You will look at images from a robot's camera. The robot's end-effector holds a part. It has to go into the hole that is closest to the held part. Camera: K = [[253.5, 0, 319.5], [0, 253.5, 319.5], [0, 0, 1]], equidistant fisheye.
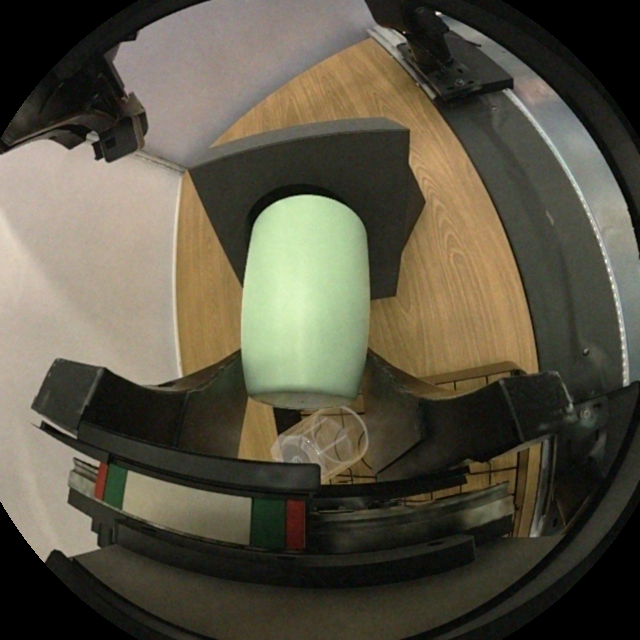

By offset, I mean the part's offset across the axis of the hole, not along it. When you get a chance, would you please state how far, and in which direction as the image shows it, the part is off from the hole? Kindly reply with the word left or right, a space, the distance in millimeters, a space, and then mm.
right 5.7 mm

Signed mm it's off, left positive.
-5.7 mm

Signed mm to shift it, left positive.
5.7 mm

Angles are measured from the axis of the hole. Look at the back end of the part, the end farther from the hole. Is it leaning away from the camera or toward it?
Away

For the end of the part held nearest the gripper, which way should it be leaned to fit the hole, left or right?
right
